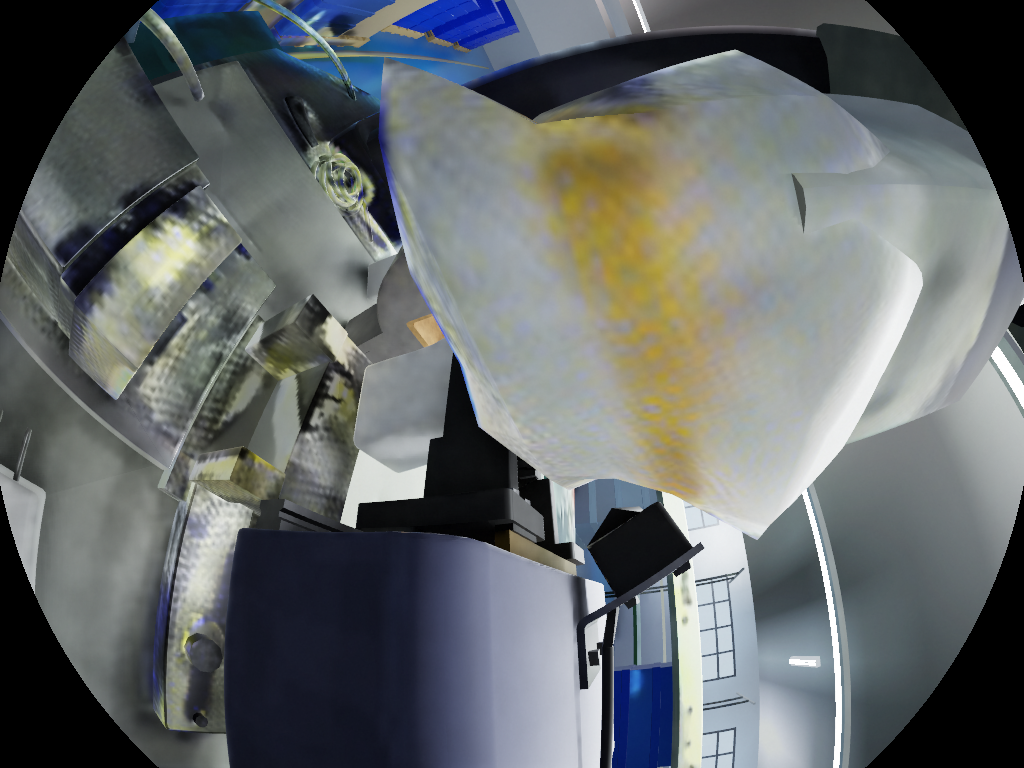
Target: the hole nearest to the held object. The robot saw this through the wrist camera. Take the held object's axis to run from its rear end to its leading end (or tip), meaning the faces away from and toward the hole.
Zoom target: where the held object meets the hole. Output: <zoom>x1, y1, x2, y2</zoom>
<zoom>250, 200, 580, 530</zoom>
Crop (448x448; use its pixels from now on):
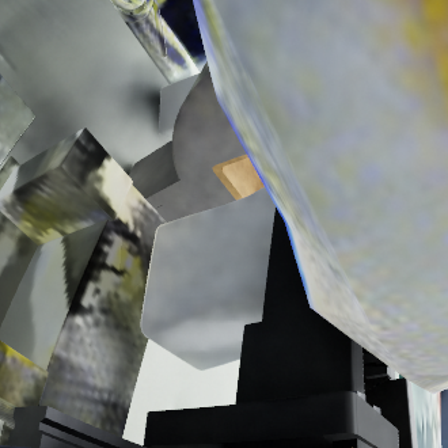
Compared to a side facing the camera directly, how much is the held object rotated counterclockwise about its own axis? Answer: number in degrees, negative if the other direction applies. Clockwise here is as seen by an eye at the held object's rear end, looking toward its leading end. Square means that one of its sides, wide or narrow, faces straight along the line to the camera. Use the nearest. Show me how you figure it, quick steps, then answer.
Across its leading end, its midline runs from (183, 248) to (351, 191)
Square to the camera, that would run from (166, 219) to (356, 224)
So it's rolled about 29° counterclockwise
Answer: 29
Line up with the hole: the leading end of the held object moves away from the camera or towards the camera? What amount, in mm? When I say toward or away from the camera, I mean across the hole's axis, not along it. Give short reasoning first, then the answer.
Leading end at (261, 221), hole at (312, 175)
Gap along the axis ≈ 30.6 mm
Pushed straight in, it lands at (276, 160)
Its miss has a component of 7.9 px towards the camera
Scale that way ≈ 1.99 px/mm
Offset = 7.9 / 1.99 = 4.0 mm
Answer: away, 4.0 mm
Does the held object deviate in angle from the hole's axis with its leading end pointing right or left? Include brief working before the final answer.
Leading end at (261, 221)
30 mm back along its center line: (260, 300)
If it were straight, that would be at (243, 298)
The difference has a component of 16.4 px right
At about 3.45 px/mm, that's 16.4 / 3.45 = 4.8 mm
Its rear end leans asin(4.8 / 30) = 9° that way, so its leading end points left
Answer: left
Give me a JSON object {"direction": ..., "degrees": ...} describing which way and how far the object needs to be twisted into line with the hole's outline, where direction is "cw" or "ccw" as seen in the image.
{"direction": "ccw", "degrees": 3}
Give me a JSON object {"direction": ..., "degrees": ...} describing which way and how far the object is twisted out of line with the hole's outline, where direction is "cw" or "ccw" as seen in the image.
{"direction": "cw", "degrees": 3}
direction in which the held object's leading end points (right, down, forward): [-0.10, -0.79, 0.60]
